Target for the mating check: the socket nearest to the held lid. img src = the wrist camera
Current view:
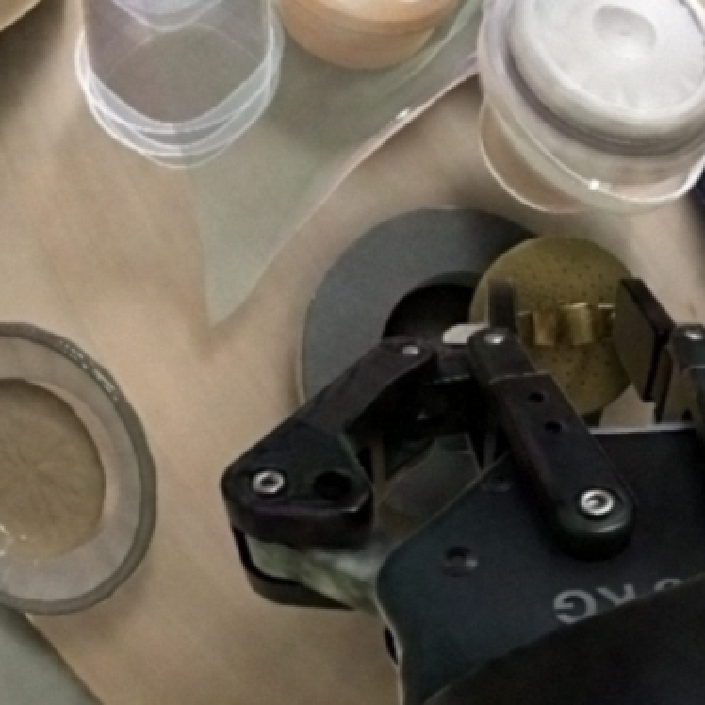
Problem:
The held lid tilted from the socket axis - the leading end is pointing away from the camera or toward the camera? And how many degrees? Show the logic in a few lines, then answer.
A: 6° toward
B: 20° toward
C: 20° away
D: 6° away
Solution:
If it were straight, the held lid would be seen about 32° from end-on
It's seen about 12° from end-on
Its rear end leans 32 - 12 = 20° toward the camera, so its leading end points away from the camera
Answer: C

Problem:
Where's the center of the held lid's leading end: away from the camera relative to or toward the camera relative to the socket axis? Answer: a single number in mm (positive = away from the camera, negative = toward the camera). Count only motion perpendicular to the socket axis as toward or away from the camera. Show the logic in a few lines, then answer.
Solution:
Leading end at [560, 326], socket at [470, 361]
Gap along the axis ≈ 16.1 mm
Pushed straight in, it lands at [536, 335]
Its miss has a component of 70.6 px away from the camera
Scale that way ≈ 2.71 px/mm
Offset = 70.6 / 2.71 = 26.1 mm
Answer: 26.1

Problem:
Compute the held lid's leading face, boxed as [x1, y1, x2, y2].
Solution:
[468, 237, 645, 418]

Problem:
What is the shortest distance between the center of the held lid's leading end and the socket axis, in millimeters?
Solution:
26.1 mm
